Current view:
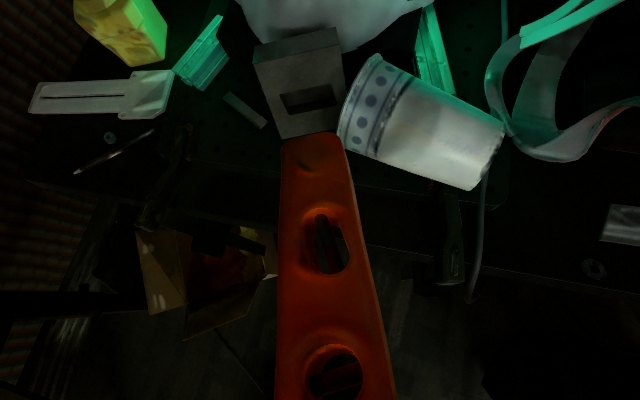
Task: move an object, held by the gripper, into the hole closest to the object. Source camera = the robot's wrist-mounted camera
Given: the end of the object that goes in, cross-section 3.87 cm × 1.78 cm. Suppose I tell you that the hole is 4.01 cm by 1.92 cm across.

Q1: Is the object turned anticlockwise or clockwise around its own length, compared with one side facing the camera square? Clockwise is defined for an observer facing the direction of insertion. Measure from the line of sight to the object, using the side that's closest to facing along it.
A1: anticlockwise

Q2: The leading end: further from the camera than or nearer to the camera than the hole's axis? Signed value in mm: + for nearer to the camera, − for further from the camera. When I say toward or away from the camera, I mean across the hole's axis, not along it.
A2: -0.1

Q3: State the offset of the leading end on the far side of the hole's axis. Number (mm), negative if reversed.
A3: 0.1
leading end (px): [313, 143]
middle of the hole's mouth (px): [308, 100]
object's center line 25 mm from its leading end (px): [316, 172]
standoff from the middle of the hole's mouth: 48.7 mm
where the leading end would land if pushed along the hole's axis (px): [309, 100]
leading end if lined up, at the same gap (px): [312, 143]
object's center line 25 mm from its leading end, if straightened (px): [315, 172]
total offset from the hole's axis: 0.7 mm
